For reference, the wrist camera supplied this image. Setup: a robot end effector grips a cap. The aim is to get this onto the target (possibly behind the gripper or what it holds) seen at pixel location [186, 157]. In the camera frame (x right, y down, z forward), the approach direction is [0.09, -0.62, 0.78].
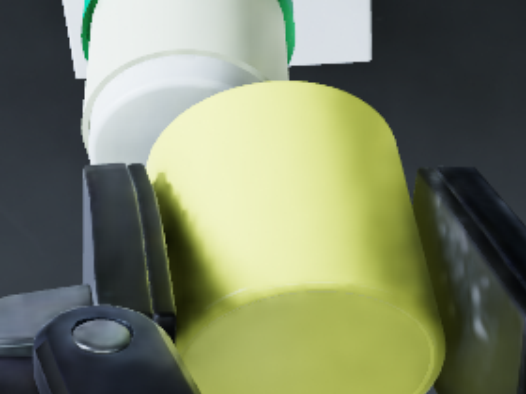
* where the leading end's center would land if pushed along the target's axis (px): x=268, y=139

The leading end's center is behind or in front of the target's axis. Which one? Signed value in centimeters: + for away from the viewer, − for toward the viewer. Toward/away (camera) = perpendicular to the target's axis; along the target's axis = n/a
-0.28

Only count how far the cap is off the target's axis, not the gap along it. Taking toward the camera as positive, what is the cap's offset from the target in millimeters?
2.8 mm
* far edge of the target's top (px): x=189, y=227
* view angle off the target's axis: 42.3°

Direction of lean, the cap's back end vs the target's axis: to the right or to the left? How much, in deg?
4.9° right
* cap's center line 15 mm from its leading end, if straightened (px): x=275, y=260

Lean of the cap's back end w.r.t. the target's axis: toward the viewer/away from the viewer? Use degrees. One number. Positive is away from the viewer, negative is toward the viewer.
4.6

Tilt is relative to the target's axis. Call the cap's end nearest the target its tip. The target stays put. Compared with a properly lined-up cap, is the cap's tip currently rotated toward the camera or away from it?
The tip is rotated 4.6° toward the camera.
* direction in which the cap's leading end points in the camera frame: [0.00, -0.67, 0.74]
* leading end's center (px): x=270, y=170

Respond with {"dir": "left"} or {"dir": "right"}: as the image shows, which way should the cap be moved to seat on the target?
{"dir": "left"}
